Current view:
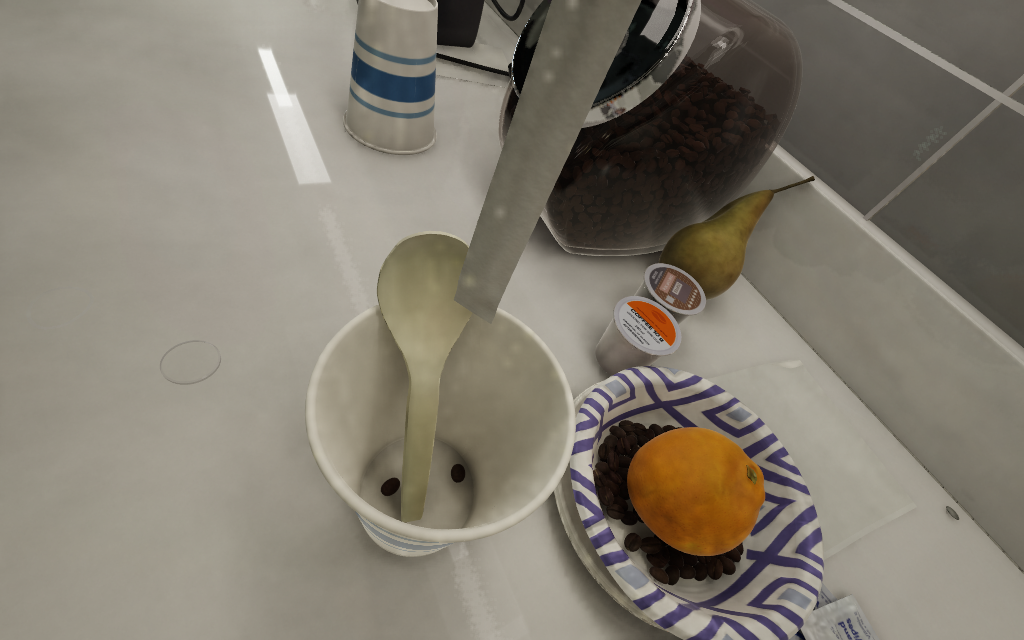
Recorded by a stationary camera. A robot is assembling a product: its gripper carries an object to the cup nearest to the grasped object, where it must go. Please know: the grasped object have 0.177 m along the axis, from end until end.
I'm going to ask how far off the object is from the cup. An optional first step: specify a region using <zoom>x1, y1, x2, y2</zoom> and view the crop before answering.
<zoom>110, 0, 670, 560</zoom>
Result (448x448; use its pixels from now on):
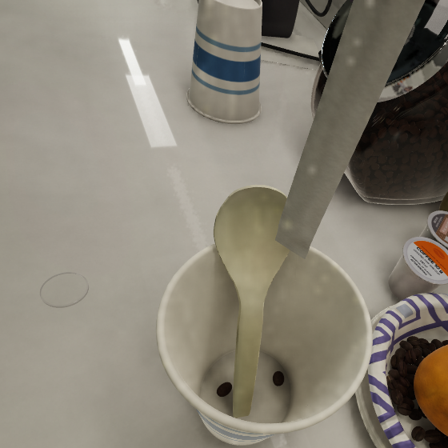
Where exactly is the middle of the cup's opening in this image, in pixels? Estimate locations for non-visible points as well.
(273, 315)
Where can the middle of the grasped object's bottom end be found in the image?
(289, 249)
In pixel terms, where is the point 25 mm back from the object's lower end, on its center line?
(310, 199)
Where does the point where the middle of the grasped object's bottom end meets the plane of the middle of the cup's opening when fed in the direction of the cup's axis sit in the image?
(273, 299)
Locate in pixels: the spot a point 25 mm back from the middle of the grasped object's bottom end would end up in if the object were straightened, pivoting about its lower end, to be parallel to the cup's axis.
(306, 198)
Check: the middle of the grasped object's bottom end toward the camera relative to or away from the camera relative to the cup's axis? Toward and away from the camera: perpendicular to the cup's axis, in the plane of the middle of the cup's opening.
Away
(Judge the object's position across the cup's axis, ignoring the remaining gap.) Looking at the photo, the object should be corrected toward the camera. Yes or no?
Yes
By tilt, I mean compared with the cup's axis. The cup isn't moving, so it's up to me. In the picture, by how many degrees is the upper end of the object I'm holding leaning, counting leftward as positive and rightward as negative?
-3°
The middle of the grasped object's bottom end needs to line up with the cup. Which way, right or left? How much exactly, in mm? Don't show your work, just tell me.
2.4 mm right
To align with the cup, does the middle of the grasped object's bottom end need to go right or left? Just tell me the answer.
Right
